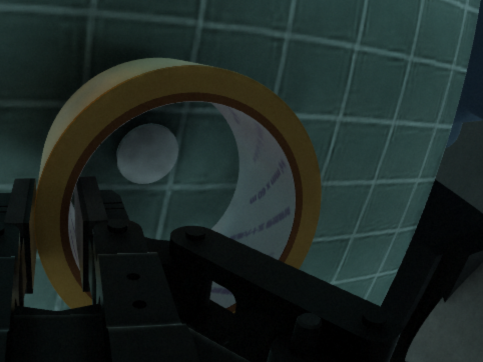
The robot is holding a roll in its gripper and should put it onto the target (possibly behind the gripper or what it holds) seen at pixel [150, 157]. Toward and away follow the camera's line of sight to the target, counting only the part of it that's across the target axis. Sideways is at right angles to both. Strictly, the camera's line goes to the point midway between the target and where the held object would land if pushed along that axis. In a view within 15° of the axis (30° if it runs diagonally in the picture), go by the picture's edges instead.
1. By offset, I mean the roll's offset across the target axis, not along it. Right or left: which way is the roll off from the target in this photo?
It's off to the left.

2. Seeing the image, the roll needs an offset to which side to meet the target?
The right

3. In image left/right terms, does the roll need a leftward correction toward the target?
No

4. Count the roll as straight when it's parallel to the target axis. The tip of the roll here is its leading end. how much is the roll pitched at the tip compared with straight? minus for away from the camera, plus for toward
-15°
